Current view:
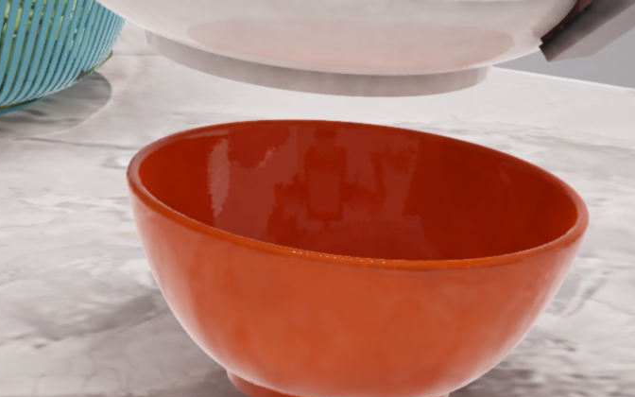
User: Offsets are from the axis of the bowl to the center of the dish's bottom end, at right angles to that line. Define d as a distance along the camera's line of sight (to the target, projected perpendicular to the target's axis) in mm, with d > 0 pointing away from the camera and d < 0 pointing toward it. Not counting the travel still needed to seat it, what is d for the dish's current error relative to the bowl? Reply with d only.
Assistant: 17.1

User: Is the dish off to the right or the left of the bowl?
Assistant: It's off to the left.

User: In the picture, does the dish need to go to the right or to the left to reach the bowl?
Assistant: It needs to go to the right.

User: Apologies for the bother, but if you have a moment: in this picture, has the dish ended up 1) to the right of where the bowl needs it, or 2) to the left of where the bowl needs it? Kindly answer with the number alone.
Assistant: 2
